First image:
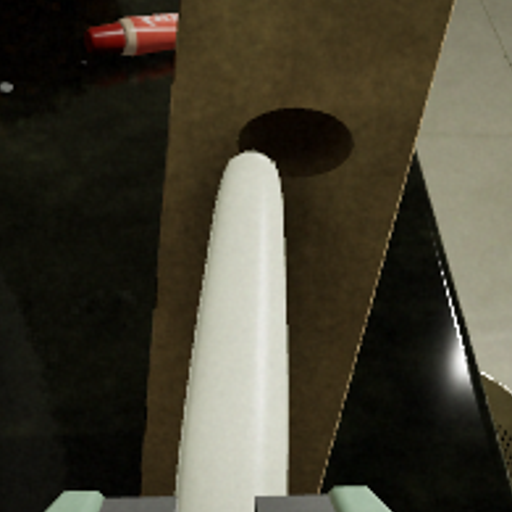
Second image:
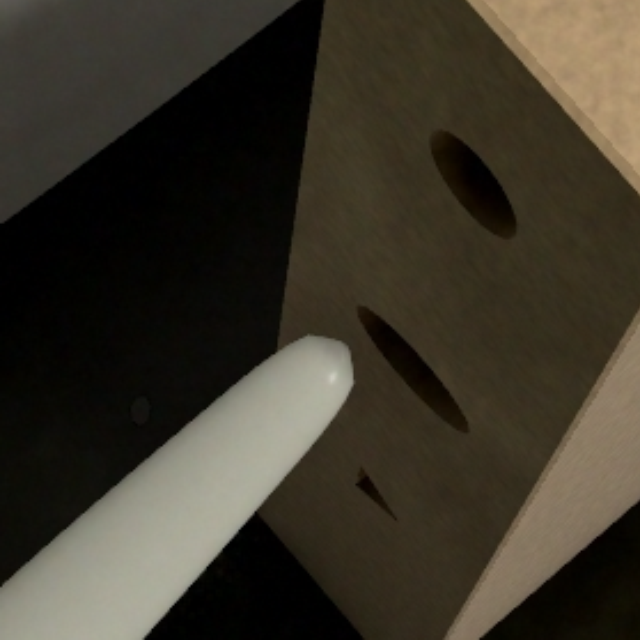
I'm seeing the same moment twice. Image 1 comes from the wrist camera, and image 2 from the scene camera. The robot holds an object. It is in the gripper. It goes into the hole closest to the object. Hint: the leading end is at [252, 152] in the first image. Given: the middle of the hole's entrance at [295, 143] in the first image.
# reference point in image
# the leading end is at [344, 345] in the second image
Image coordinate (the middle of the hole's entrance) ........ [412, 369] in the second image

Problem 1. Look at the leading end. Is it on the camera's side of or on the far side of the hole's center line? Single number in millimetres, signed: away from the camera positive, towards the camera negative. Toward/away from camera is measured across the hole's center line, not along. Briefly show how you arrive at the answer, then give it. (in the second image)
The second image: leading end at [344, 345], hole at [412, 369]
The first image: leading end at [252, 152], hole at [295, 143]
Let g be the gap along the axis, d the offset away from the second image's camera, and s the offset downward in the second image
s ≈ -4.9 mm
In the second image it looks 3.1 mm out along the axis: 0.97 g + 0.26 d = 3.1
In the first image it looks 0.9 mm out along the axis: 0.44 g + 0.84 d + 0.31 s = 0.9
Solving: g = 2.8 mm, d = 1.4 mm
So: +1.4
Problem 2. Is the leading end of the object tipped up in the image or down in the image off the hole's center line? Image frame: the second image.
up
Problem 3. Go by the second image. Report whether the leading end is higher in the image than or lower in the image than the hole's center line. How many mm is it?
4.9 mm higher
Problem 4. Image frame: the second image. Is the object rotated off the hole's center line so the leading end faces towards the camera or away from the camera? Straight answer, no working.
towards
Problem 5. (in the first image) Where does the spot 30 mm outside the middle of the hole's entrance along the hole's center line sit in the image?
[293, 286]
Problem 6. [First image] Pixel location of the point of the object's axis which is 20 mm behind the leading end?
[242, 307]
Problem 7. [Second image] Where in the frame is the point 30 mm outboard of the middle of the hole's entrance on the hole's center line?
[98, 611]
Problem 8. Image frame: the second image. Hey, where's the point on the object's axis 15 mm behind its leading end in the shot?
[213, 475]
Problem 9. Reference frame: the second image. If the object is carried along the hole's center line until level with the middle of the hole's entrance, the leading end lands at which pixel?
[371, 324]
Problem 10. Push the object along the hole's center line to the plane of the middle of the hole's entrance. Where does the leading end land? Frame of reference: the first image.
[253, 141]
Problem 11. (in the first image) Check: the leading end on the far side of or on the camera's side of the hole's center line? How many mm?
0.2 mm to the camera's side
